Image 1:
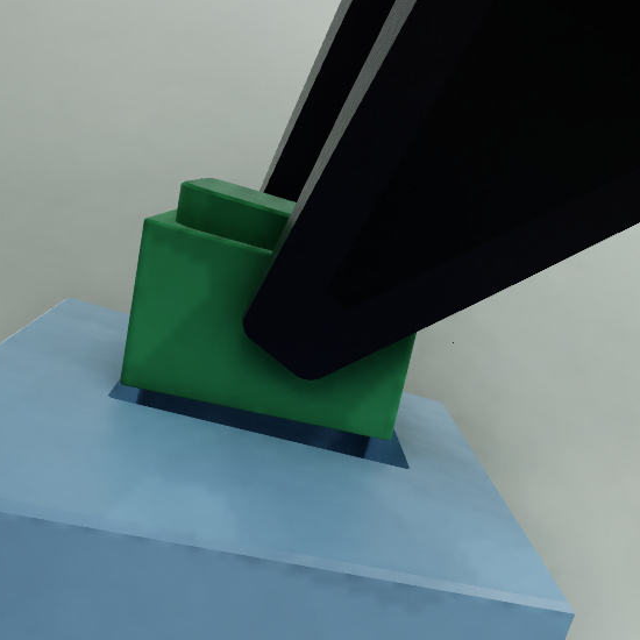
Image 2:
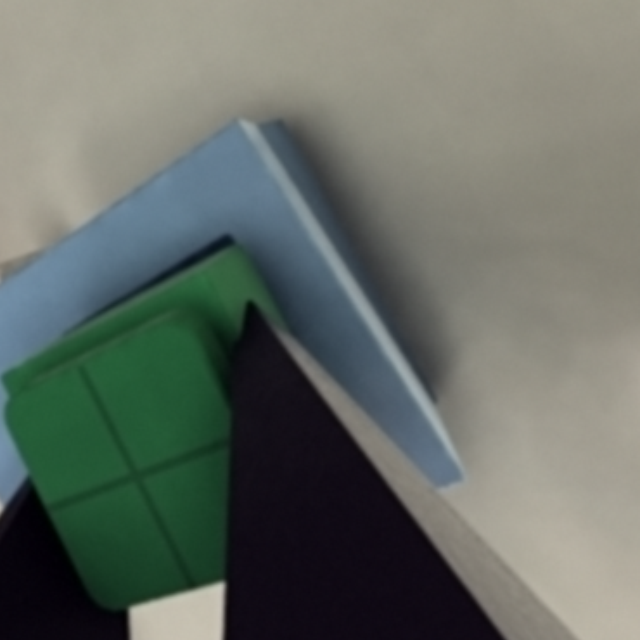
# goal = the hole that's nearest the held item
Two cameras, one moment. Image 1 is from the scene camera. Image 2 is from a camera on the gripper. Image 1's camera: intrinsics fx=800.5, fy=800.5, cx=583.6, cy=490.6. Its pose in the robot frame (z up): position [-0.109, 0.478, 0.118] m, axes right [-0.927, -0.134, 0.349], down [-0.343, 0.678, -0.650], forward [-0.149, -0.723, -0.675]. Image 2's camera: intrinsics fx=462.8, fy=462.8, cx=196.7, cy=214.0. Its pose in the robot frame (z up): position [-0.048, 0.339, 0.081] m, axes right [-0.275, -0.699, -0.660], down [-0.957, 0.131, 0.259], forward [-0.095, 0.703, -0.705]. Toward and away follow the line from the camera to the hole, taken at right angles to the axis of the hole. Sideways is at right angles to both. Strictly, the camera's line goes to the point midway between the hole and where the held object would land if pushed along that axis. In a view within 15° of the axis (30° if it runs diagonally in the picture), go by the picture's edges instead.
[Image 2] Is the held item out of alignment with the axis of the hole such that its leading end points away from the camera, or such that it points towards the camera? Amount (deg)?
away, 1°

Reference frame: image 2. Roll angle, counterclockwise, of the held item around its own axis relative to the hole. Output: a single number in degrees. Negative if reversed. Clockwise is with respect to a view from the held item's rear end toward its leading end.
-3

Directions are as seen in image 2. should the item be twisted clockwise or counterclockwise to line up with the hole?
counterclockwise

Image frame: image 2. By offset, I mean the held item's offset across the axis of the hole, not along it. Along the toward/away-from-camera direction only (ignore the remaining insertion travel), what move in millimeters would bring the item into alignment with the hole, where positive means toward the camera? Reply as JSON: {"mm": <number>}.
{"mm": -1.7}

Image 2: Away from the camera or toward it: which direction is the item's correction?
Away from the camera.

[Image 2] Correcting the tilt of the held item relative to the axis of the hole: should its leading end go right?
no

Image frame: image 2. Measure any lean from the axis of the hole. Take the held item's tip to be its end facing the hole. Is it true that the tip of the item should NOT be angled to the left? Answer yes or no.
no
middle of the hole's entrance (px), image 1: x=272, y=397
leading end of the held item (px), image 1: x=271, y=383
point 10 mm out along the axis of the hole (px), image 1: x=290, y=329
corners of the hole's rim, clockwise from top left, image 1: x=151, y=334, x=381, y=398, x=410, y=469, x=106, y=396
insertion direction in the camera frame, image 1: [-0.35, 0.90, 0.25]
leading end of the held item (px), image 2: x=201, y=377
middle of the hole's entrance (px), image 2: x=196, y=379
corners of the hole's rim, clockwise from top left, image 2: x=59, y=334, x=228, y=231, x=355, y=431, x=168, y=509
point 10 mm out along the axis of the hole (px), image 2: x=178, y=414
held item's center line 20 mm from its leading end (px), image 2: x=151, y=454
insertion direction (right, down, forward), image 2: [0.25, -0.14, 0.96]
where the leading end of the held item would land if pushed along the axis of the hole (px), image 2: x=204, y=372
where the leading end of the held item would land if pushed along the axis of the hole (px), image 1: x=269, y=393

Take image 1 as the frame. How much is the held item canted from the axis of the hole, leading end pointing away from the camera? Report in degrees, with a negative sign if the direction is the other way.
1
